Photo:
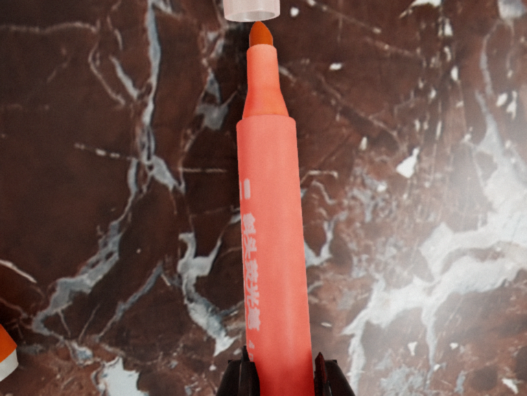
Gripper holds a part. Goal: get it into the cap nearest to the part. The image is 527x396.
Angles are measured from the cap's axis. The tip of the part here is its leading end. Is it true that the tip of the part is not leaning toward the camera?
Yes

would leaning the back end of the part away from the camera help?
yes

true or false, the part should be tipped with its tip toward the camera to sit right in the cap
true

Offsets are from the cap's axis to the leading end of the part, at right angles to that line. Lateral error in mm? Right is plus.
1.9 mm
